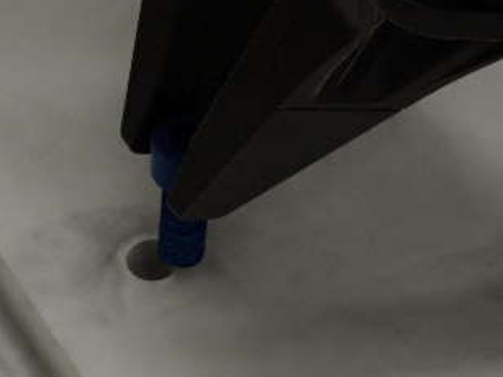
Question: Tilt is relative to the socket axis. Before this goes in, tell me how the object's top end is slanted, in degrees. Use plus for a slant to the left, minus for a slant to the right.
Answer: -3°
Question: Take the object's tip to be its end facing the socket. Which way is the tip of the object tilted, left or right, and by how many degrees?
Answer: Left, 3 degrees
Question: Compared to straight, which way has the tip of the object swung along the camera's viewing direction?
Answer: Toward the camera
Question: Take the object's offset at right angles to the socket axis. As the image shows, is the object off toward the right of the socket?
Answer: Yes
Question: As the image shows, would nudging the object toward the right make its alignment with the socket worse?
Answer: Yes
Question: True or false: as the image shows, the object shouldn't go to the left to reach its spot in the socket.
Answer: False
